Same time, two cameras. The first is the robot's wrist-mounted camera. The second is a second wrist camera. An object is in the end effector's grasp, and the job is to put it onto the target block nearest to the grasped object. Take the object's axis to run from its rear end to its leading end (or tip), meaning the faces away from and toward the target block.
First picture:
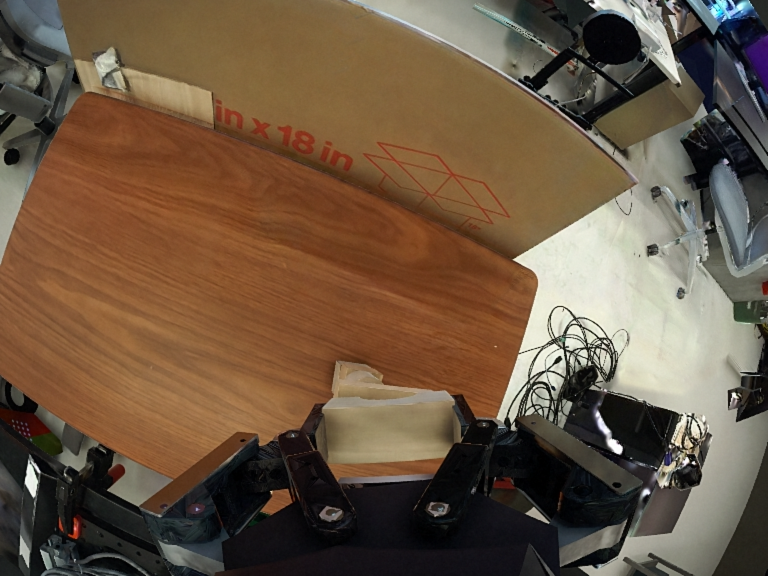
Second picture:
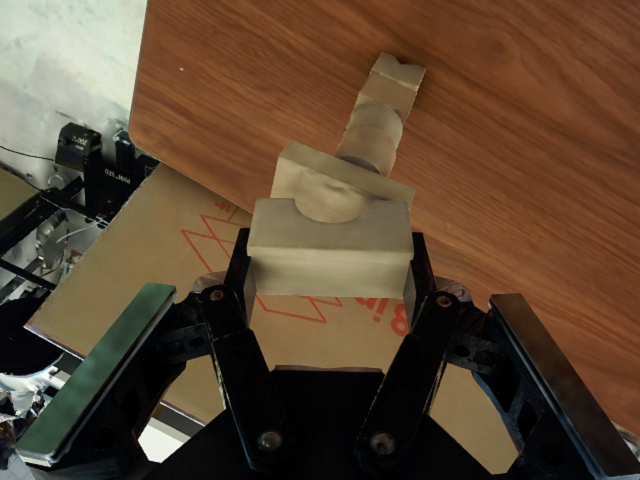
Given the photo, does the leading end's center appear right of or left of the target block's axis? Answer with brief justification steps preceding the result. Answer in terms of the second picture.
Leading end at [331, 223], target block at [335, 206]
Gap along the axis ≈ 11.6 mm
Pushed straight on, it lands at [338, 207]
Its miss has a component of 3.7 px right
Scale that way ≈ 2.26 px/mm
Offset = 3.7 / 2.26 = 1.6 mm
Final answer: right
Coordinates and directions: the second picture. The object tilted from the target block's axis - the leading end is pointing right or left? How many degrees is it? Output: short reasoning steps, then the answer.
Leading end at [331, 223]
20 mm back along its center line: [330, 258]
If it were straight, that would be at [316, 253]
The difference has a component of 14.3 px right
At about 2.53 px/mm, that's 14.3 / 2.53 = 5.7 mm
Its rear end leans asin(5.7 / 20) = 17° that way, so its leading end points left
Final answer: 17° left
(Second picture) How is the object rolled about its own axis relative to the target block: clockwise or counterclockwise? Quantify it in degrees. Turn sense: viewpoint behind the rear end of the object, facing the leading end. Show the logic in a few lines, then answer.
Across its leading end, its midline runs from [259, 221] to [403, 225]
Matched to the target block, that would run from [259, 209] to [399, 236]
So it's rolled about 13° counterclockwise
Final answer: 13° counterclockwise
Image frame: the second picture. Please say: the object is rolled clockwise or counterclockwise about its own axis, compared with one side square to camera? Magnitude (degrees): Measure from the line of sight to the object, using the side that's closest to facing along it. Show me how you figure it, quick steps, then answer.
Across its leading end, its midline runs from [259, 221] to [403, 225]
Square to the camera, that would run from [259, 220] to [403, 225]
So it's rolled about 0°
Final answer: 0°
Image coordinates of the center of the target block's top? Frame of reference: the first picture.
[387, 413]
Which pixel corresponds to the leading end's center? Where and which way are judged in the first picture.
[390, 420]
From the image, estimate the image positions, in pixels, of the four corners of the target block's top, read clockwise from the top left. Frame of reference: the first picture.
[338, 382], [440, 394], [431, 440], [331, 432]
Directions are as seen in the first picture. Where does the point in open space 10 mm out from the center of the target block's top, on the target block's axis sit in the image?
[392, 418]
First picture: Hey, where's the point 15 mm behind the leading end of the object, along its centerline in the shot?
[390, 427]
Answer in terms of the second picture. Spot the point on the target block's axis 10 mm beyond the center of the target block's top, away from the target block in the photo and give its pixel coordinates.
[328, 220]
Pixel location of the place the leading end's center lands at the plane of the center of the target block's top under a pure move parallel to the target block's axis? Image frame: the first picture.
[384, 414]
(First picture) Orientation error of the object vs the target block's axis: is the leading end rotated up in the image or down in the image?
down
